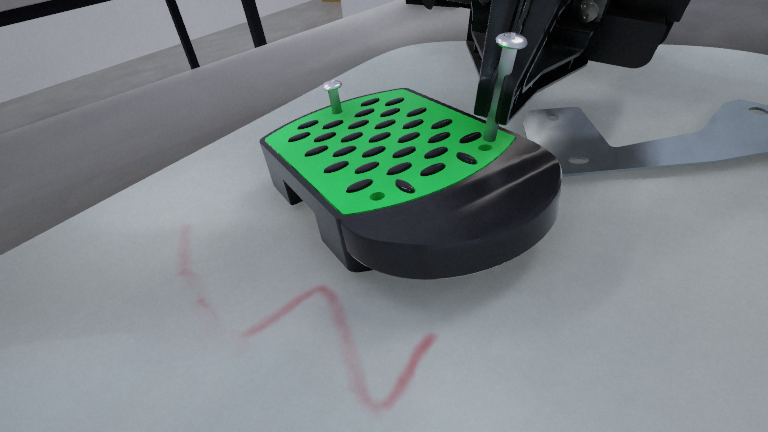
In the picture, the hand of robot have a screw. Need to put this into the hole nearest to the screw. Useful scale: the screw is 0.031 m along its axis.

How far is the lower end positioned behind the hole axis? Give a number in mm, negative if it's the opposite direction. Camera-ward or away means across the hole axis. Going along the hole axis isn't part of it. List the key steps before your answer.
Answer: Lower end at (489, 138), hole at (485, 147)
Gap along the axis ≈ 3.6 mm
Pushed straight in, it lands at (489, 149)
Its miss has a component of 1.8 px toward the viewer
Scale that way ≈ 1.56 px/mm
Offset = 1.8 / 1.56 = 1.2 mm
Final answer: -1.2
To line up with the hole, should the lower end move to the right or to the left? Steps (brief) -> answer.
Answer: Lower end at (489, 138), hole at (485, 147)
Gap along the axis ≈ 3.6 mm
Pushed straight in, it lands at (489, 149)
Its miss has a component of 4.2 px to the right
Scale that way ≈ 3.39 px/mm
Offset = 4.2 / 3.39 = 1.2 mm
Final answer: left
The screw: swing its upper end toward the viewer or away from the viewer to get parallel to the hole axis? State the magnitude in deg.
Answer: away, 7°
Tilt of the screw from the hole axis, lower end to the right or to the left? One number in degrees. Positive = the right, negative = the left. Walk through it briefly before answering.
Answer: Lower end at (489, 138)
30 mm back along its center line: (512, 39)
If it were straight, that would be at (488, 34)
The difference has a component of 23.7 px to the right
At about 4.04 px/mm, that's 23.7 / 4.04 = 5.9 mm
Its upper end leans asin(5.9 / 30) = 11° that way, so its lower end points to the left
Final answer: -11
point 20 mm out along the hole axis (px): (484, 83)
